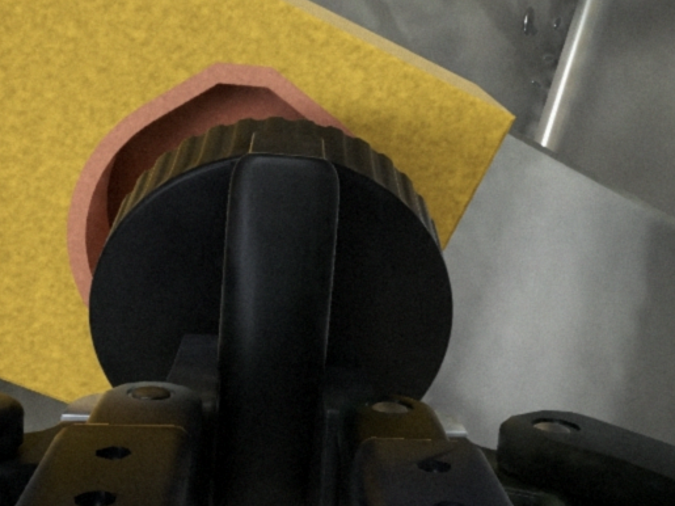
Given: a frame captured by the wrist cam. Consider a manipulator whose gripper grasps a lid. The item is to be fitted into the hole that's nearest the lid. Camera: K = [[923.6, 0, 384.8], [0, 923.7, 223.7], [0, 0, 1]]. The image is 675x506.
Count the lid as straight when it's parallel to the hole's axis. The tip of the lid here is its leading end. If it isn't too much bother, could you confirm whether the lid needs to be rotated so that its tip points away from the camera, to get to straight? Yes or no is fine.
Yes
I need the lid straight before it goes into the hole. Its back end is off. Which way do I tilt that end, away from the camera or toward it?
Toward the camera.
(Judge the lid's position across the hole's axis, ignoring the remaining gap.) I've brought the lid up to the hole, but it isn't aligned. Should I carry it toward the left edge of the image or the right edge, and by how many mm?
The left edge, 10.0 mm
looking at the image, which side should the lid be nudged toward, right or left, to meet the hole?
left
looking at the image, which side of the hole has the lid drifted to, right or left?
right
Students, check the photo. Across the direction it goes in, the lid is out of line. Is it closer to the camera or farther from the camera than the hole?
Closer
